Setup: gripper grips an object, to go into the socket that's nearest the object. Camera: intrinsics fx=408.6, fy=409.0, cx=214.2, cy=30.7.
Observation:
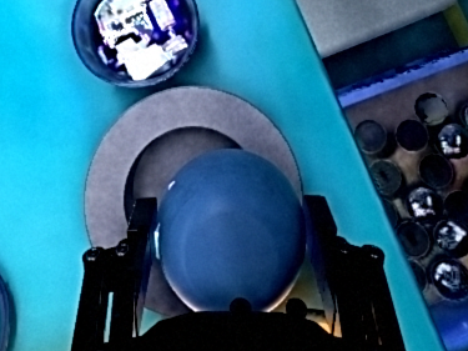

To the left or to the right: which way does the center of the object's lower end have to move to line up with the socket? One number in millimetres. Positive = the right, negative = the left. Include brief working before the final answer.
Leading end at (230, 223), socket at (192, 197)
Gap along the axis ≈ 13.7 mm
Pushed straight in, it lands at (229, 214)
Its miss has a component of 37.0 px to the right
Scale that way ≈ 2.19 px/mm
Offset = 37.0 / 2.19 = 16.9 mm
Final answer: -16.9

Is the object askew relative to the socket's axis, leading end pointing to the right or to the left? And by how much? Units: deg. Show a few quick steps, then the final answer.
Leading end at (230, 223)
30 mm back along its center line: (232, 255)
If it were straight, that would be at (231, 248)
The difference has a component of 1.5 px to the right
At about 2.86 px/mm, that's 1.5 / 2.86 = 0.5 mm
Its tail end leans asin(0.5 / 30) = 1° that way, so its leading end points to the left
Final answer: left, 1 degree

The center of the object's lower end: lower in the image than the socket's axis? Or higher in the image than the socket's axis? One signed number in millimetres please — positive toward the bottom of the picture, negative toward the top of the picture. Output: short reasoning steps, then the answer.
Leading end at (230, 223), socket at (192, 197)
Gap along the axis ≈ 13.7 mm
Pushed straight in, it lands at (229, 214)
Its miss has a component of 16.9 px toward the bottom of the picture
Scale that way ≈ 2.32 px/mm
Offset = 16.9 / 2.32 = 7.3 mm
Final answer: 7.3

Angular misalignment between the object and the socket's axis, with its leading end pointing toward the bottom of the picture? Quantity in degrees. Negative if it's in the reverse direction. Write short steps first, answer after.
Leading end at (230, 223)
30 mm back along its center line: (232, 255)
If it were straight, that would be at (231, 248)
The difference has a component of 6.7 px toward the bottom of the picture
At about 3.09 px/mm, that's 6.7 / 3.09 = 2.2 mm
Its tail end leans asin(2.2 / 30) = 4° that way, so its leading end points toward the top of the picture
Final answer: -4

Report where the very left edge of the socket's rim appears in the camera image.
(123, 197)

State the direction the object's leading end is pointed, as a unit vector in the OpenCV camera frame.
[0.01, 0.10, 0.99]

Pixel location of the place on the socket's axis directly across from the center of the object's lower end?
(190, 204)
